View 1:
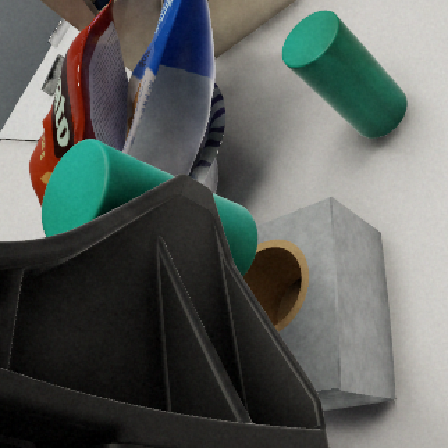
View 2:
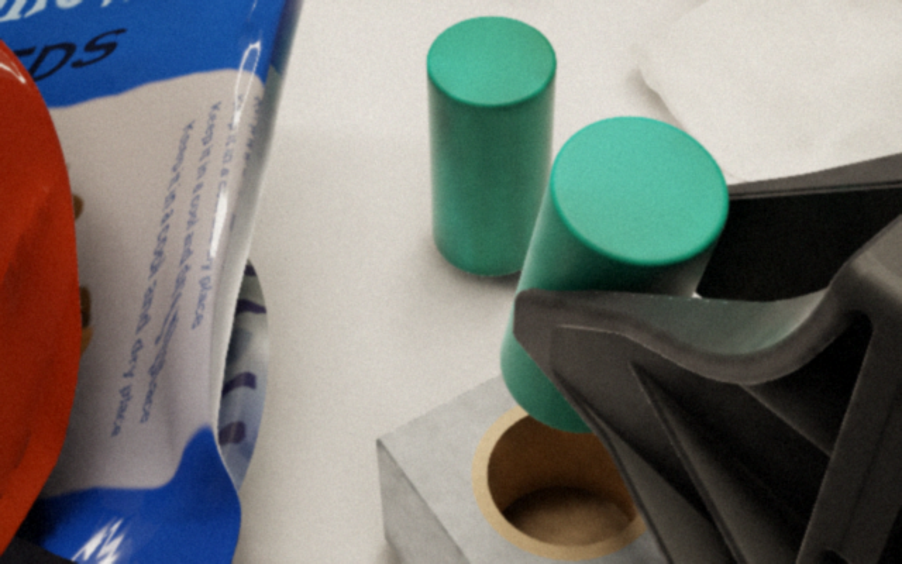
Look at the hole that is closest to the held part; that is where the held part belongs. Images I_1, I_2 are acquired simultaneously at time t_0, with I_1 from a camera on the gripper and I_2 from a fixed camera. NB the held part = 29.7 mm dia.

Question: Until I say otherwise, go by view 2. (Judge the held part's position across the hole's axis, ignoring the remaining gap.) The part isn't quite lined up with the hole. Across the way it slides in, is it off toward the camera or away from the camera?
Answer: away
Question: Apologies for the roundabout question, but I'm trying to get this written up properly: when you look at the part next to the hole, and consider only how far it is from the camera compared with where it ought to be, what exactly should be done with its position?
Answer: Move it closer to the camera
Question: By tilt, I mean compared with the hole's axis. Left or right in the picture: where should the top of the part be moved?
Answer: Left
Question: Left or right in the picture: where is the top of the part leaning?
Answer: Right
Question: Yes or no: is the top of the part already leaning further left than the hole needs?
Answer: no
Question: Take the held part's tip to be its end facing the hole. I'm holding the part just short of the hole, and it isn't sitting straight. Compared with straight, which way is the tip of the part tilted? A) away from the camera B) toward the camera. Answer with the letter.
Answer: A
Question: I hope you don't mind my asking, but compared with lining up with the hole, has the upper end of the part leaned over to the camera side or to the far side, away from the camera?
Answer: Camera side
